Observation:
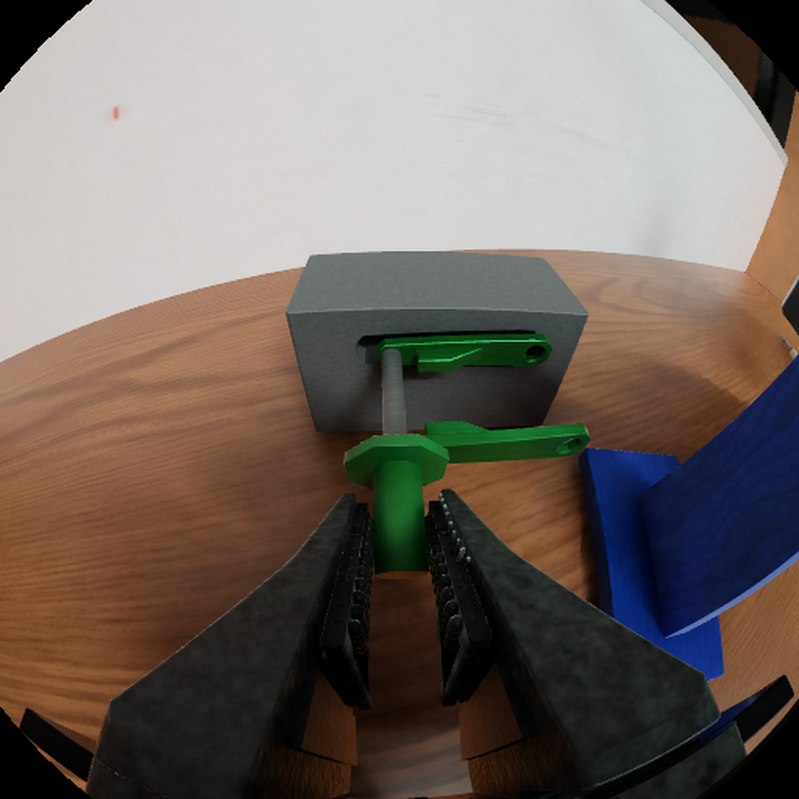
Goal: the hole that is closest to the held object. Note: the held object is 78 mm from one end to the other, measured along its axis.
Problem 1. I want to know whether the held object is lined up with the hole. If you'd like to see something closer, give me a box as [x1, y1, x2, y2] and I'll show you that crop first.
[260, 250, 670, 660]
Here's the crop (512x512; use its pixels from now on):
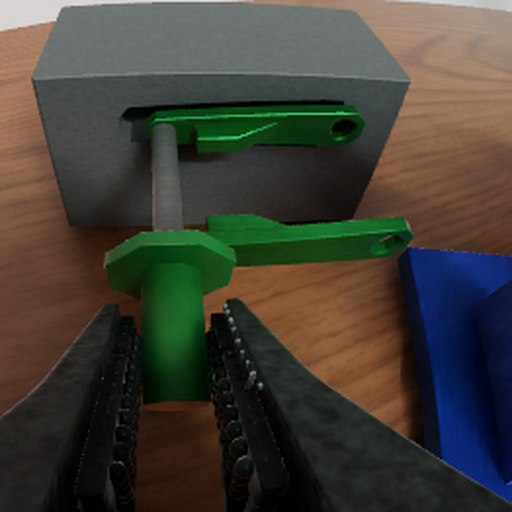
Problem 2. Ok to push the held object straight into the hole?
No. Swing the held object's back end 5° closer to the camera, pivoting on its leading end. Shift the held object 6 mm left. Then push it straight in.
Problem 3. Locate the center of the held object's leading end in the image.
(258, 121)
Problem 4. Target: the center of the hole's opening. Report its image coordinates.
(238, 124)
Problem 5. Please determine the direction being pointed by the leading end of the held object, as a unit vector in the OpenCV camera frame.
[-0.05, -0.78, 0.62]
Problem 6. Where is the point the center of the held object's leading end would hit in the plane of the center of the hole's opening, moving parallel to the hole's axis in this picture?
(258, 118)
